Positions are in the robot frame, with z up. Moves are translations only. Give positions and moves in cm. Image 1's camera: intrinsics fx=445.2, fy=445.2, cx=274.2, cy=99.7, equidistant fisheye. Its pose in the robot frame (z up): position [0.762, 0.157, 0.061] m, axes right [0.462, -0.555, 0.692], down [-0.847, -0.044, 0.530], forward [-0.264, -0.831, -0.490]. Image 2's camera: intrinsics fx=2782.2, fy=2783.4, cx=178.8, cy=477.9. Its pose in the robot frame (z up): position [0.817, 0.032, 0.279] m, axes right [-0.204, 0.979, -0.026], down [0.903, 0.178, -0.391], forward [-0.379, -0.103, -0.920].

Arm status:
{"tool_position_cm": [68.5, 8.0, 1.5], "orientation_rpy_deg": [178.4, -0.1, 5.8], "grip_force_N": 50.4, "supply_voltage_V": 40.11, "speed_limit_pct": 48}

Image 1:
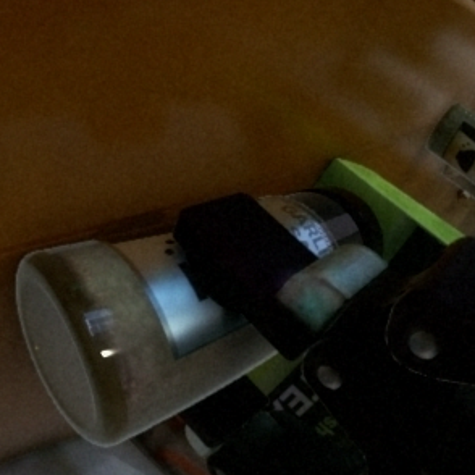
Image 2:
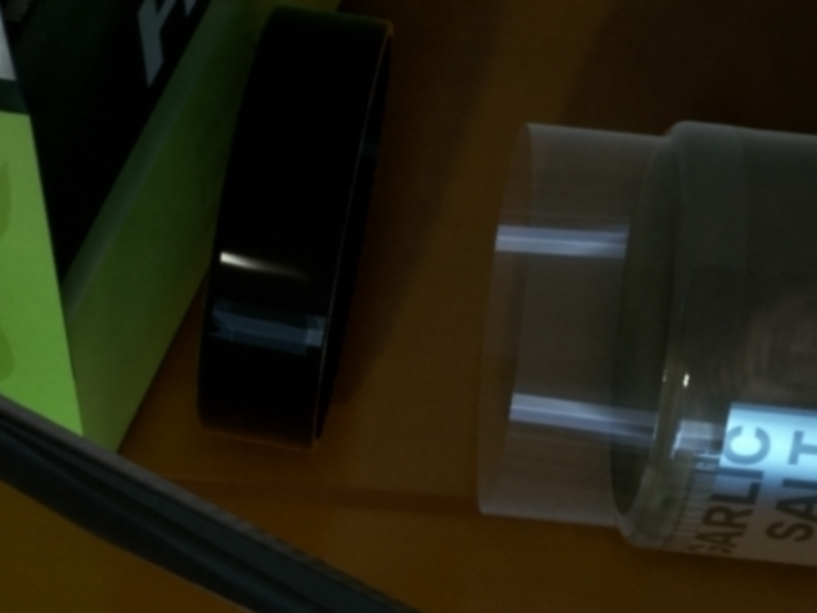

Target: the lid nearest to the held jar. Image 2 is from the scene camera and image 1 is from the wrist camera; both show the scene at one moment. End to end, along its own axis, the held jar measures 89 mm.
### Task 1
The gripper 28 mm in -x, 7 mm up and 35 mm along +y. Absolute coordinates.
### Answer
[65.7, 11.5, 2.2]
